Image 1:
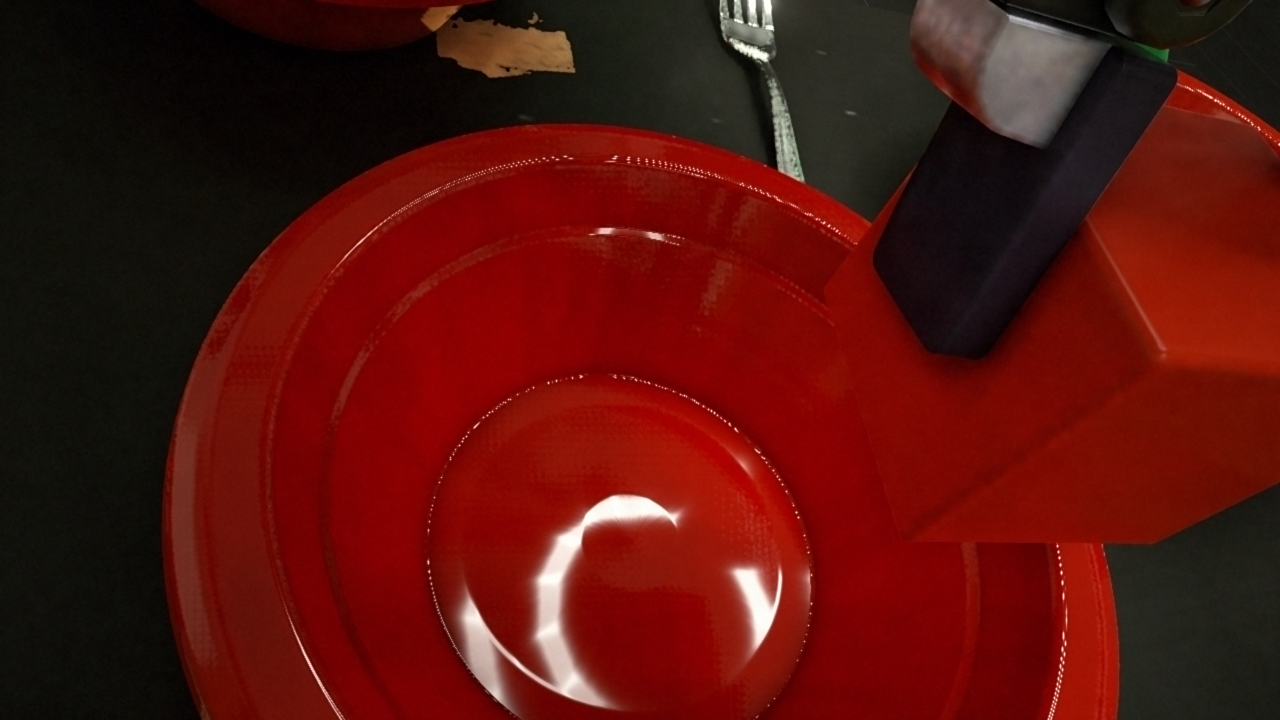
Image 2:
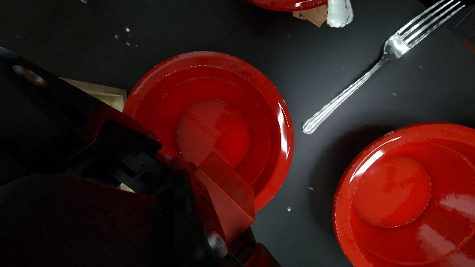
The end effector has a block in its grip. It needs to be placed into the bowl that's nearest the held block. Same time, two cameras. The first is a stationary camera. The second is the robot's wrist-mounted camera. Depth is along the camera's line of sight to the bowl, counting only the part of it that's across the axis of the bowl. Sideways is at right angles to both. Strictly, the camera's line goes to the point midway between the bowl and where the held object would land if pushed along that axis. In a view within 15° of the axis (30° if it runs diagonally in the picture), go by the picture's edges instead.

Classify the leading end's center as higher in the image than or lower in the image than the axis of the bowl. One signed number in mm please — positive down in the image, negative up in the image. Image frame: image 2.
31.3
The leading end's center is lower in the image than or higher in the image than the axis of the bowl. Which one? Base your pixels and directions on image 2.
Lower
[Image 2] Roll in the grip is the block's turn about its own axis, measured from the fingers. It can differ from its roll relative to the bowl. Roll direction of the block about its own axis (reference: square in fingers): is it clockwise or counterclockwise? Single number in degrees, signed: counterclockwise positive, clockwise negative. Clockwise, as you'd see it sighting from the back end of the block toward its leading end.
3
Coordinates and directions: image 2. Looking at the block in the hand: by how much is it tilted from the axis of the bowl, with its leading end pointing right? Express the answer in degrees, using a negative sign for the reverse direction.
0
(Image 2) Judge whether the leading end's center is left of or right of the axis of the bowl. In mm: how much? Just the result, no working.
Right, 16.5 mm
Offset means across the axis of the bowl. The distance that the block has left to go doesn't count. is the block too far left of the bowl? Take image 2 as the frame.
no
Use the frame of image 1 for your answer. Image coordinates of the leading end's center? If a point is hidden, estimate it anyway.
(979, 412)
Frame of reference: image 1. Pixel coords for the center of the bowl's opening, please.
(706, 437)
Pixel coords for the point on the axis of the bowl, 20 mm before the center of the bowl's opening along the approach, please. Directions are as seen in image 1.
(750, 379)
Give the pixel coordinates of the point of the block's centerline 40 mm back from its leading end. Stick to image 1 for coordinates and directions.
(1181, 246)
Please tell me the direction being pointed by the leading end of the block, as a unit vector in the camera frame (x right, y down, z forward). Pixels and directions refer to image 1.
[-0.30, 0.56, 0.77]
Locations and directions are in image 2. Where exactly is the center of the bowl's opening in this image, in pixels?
(203, 143)
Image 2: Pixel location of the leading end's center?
(214, 187)
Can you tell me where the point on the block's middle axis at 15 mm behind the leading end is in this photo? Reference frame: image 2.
(211, 195)
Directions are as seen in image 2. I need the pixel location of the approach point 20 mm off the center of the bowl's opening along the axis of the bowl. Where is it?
(198, 147)
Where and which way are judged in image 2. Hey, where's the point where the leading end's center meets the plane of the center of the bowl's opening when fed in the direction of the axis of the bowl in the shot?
(220, 174)
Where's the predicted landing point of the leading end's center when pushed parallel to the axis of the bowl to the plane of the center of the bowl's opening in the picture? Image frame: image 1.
(878, 495)
